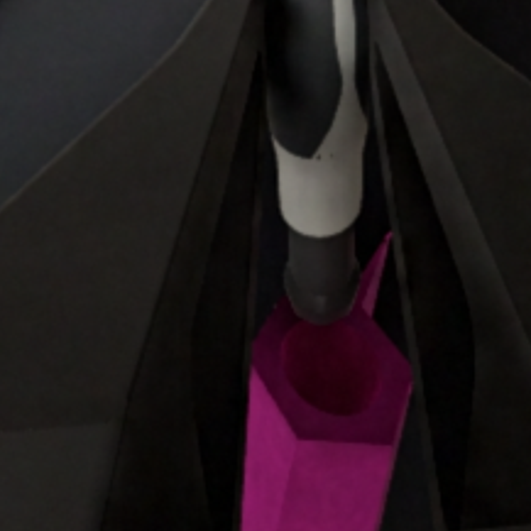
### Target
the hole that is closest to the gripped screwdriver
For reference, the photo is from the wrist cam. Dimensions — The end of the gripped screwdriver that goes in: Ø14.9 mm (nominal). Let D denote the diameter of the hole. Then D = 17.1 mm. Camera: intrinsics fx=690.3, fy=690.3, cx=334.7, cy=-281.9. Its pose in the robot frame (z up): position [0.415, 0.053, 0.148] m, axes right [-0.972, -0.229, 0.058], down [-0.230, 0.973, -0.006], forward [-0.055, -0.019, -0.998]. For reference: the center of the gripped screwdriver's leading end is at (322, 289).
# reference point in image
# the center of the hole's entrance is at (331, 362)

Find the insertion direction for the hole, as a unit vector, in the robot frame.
[0.00, 1.00, 0.00]

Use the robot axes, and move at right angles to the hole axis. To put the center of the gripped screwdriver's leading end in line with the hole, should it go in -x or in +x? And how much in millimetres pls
-x, 3 mm

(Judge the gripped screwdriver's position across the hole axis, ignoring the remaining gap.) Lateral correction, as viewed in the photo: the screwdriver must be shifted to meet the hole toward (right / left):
Right

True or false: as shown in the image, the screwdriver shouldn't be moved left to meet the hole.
True

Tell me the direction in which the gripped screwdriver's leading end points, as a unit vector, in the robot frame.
[-0.25, 0.95, -0.20]

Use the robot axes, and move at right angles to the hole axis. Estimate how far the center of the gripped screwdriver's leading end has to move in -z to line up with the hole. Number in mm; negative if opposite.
-7

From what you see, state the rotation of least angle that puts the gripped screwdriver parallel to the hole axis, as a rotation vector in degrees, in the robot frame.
[11, 0, -15]

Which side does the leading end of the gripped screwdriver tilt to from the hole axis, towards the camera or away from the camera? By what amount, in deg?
away, 15°

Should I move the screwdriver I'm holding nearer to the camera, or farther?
I should move it nearer.
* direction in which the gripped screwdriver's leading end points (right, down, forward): [0.02, 0.98, 0.19]
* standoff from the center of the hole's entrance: 6 mm
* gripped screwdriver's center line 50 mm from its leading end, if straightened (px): (387, 8)
